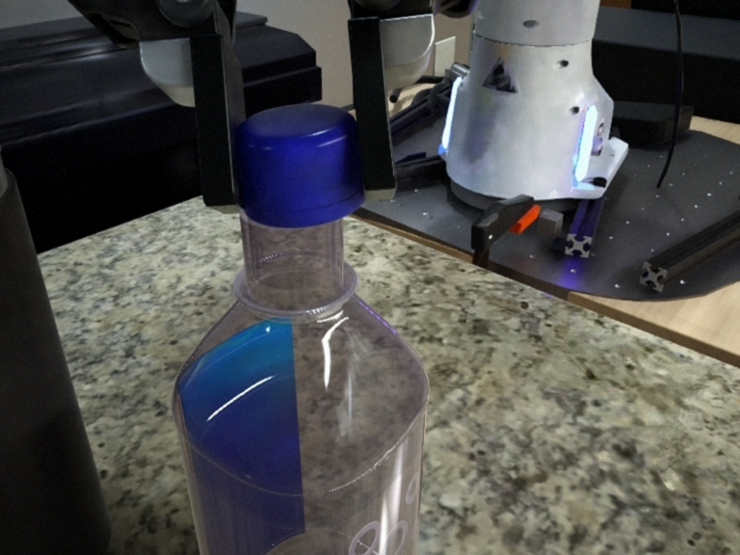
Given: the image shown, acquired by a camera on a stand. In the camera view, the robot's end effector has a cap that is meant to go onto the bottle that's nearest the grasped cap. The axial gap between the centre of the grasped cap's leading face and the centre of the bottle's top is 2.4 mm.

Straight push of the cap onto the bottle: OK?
No. Tilt the cap's tail end 5 degrees to the right, pivoting on its bottom. Shift the cap 3.5 mm to the left and 1.2 mm further from the camera. Then guide it straight on.
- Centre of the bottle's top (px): (291, 207)
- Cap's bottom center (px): (305, 199)
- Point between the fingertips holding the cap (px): (302, 203)
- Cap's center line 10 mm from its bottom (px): (299, 160)
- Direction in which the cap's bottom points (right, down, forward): [0.08, 0.85, 0.52]
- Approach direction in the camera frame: [0.00, 0.86, 0.51]
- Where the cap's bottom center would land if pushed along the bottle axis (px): (305, 208)
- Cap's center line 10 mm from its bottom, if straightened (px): (303, 160)
